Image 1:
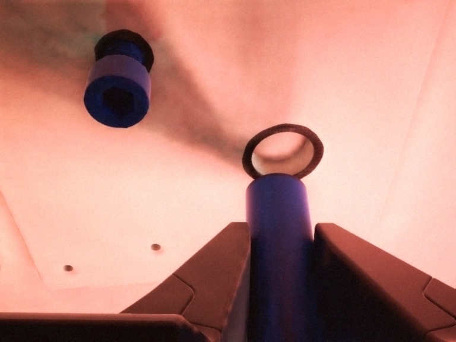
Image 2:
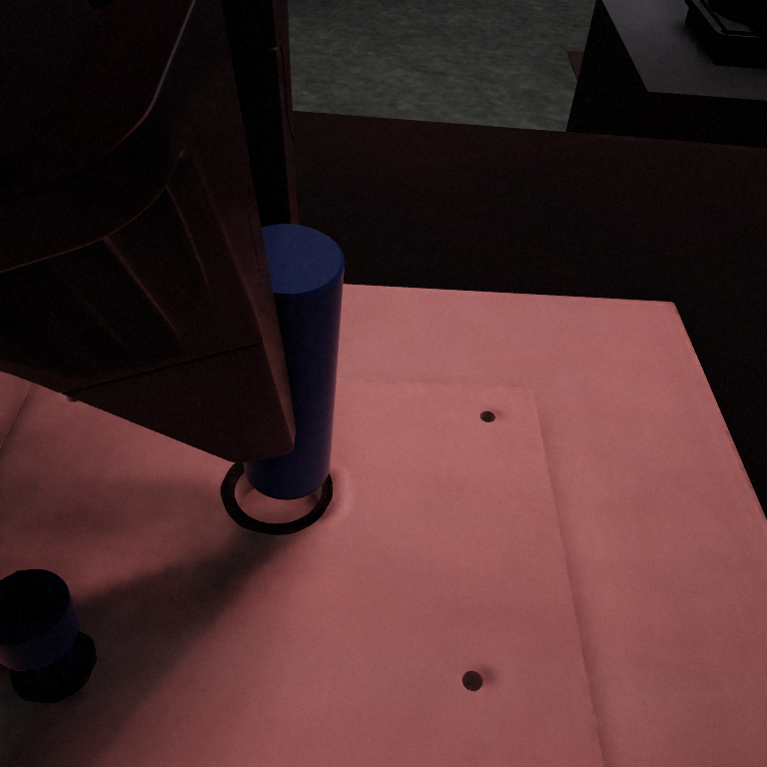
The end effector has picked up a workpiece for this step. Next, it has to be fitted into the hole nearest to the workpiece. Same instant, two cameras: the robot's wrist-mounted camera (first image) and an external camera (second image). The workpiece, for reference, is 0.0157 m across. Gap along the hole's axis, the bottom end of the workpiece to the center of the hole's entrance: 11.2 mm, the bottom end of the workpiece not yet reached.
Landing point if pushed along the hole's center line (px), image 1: (269, 163)
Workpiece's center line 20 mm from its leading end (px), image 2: (287, 395)
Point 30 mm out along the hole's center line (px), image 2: (273, 376)
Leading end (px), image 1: (275, 193)
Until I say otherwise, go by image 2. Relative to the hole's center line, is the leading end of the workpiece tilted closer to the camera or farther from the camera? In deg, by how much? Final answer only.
6° farther
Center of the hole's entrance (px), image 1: (282, 156)
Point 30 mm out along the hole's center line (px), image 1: (304, 244)
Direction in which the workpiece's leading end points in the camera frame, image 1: [0.02, -0.71, 0.71]
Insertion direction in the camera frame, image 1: [-0.08, -0.68, 0.73]
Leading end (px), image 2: (287, 465)
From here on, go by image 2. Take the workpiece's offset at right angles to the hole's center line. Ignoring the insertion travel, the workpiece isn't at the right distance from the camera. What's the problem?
It's too close to the camera.
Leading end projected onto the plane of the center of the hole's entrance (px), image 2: (288, 503)
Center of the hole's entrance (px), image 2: (278, 488)
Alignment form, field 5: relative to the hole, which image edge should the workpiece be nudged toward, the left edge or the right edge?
Left edge
